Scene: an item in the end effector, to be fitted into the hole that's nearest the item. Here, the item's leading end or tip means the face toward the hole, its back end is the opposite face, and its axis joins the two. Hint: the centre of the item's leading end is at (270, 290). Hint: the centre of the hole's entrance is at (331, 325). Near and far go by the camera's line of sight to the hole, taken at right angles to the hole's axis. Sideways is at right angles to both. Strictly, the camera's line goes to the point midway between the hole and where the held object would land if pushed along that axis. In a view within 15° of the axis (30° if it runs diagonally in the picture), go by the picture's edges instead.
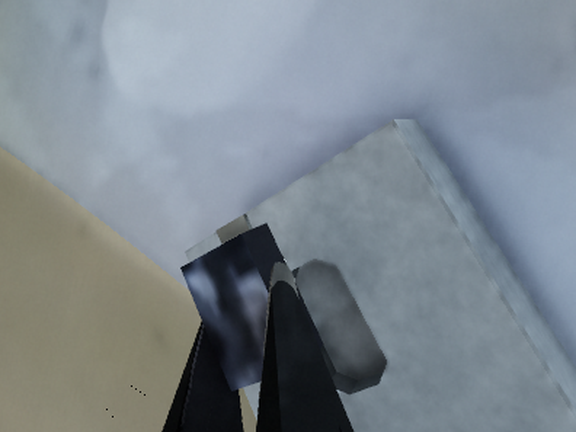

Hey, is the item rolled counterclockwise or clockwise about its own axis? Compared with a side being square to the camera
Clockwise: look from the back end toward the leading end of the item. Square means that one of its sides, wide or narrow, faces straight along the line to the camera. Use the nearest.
Clockwise
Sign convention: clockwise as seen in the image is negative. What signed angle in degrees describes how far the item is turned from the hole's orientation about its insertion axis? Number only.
-2
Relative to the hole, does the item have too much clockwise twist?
Yes.
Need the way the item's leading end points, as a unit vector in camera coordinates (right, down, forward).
[0.51, -0.02, 0.86]
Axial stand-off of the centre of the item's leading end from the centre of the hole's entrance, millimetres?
30.8 mm
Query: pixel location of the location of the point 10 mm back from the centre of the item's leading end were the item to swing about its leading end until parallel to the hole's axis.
(245, 306)
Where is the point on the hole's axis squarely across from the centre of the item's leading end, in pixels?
(276, 382)
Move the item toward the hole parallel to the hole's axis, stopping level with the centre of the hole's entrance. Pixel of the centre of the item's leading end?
(326, 253)
